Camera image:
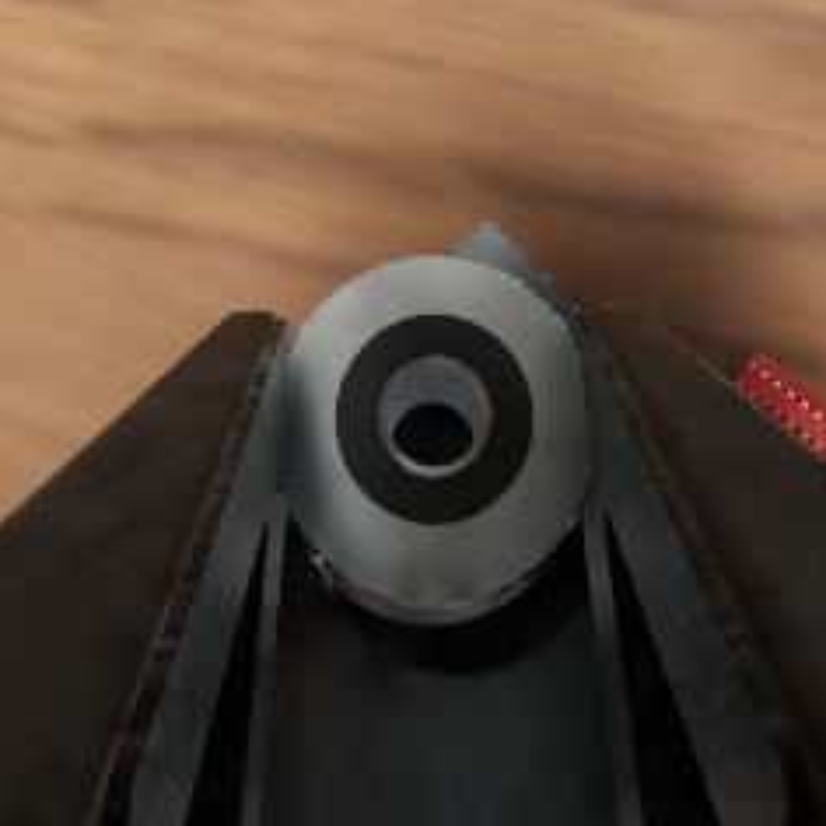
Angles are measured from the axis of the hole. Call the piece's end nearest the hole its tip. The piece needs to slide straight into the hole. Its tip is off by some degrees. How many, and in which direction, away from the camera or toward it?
6 degrees, away from the camera.
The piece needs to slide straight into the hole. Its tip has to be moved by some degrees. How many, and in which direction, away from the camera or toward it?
6 degrees, toward the camera.
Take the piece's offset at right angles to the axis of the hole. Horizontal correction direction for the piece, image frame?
right
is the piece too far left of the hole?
yes
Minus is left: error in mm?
-2 mm
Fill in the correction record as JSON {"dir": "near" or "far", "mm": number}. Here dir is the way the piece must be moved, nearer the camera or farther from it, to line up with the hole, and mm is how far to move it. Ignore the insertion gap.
{"dir": "near", "mm": 3}
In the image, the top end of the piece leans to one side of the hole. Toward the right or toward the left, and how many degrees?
Toward the right, 4°
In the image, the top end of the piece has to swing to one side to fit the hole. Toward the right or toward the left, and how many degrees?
Toward the left, 4°
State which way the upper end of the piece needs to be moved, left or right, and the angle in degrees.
Left, 4 degrees
